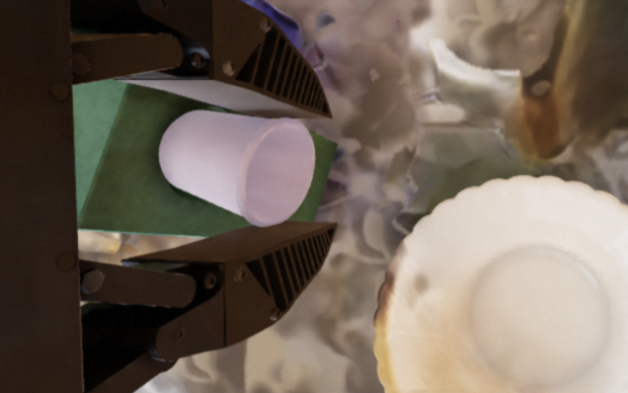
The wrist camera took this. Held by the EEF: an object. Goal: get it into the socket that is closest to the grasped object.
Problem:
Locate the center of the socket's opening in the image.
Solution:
[207, 154]

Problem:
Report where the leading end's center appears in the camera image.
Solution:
[192, 149]

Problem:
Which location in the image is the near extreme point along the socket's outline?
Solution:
[166, 143]

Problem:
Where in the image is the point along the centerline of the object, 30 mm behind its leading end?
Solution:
[263, 168]

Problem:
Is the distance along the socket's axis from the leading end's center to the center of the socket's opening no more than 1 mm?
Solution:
yes

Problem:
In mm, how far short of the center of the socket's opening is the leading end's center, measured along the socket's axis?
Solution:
0.3 mm

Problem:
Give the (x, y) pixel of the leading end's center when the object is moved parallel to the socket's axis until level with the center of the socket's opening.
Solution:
[191, 149]

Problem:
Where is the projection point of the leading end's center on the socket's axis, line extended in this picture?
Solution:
[208, 154]

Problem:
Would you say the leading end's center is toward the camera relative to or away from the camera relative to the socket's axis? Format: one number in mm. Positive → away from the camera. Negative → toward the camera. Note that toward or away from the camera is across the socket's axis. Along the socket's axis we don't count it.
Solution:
-8.0

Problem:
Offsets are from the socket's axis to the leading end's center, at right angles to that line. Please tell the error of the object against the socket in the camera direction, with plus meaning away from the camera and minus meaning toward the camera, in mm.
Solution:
-8.0 mm

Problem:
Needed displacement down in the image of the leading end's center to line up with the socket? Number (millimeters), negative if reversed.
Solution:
0.5

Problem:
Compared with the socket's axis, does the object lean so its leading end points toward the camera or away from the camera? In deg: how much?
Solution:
0 deg

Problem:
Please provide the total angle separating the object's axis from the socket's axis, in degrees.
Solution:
1 deg
